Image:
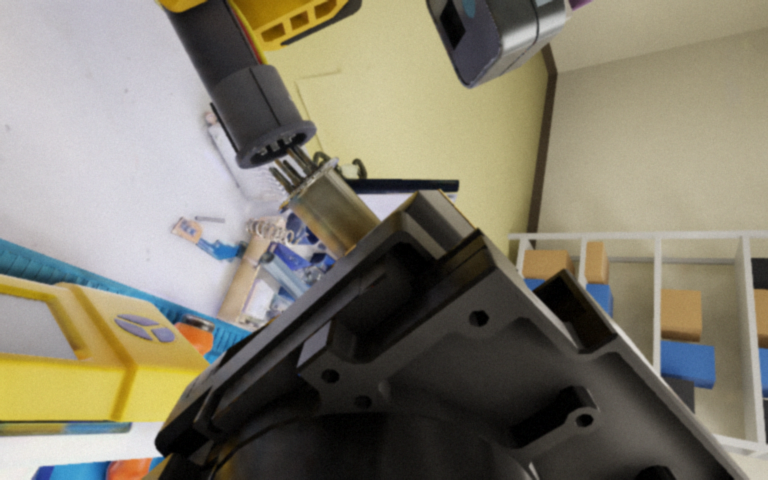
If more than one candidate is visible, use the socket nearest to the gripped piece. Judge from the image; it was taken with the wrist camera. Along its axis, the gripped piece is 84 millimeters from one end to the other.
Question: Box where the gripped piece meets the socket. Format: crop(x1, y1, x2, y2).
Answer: crop(130, 120, 360, 350)
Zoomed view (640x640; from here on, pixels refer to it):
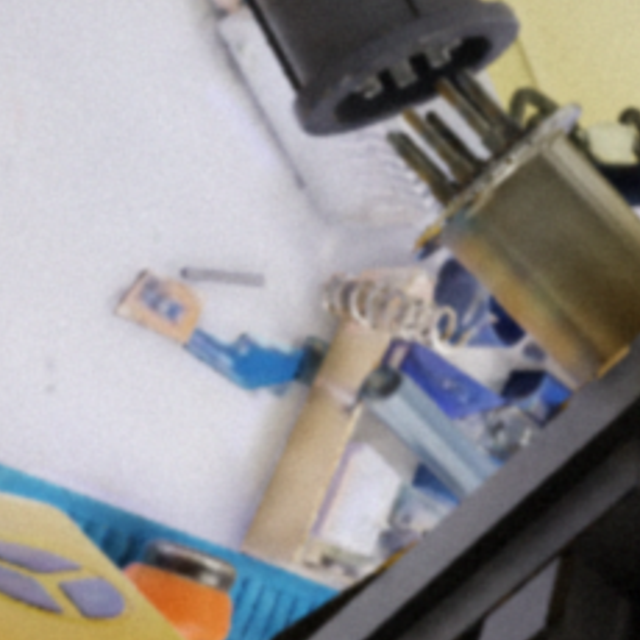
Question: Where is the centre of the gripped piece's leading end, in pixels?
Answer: (424, 103)
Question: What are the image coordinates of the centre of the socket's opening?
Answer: (413, 80)
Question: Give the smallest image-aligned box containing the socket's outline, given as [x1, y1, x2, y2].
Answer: [333, 37, 490, 120]
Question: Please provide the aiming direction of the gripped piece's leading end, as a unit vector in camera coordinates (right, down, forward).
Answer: [-0.67, -0.73, -0.12]
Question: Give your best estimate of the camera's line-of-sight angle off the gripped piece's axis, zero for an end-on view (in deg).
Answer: 79.6°
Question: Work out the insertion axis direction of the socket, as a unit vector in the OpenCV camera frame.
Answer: [-0.46, -0.89, -0.07]
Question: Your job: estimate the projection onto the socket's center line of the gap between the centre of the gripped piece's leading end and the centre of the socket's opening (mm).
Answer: 3 mm
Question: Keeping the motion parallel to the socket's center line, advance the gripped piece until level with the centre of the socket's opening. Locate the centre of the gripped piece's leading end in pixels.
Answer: (413, 84)
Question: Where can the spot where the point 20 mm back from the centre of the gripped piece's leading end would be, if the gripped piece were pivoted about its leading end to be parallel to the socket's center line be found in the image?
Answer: (498, 245)
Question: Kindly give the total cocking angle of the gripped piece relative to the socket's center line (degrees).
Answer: 15.6°
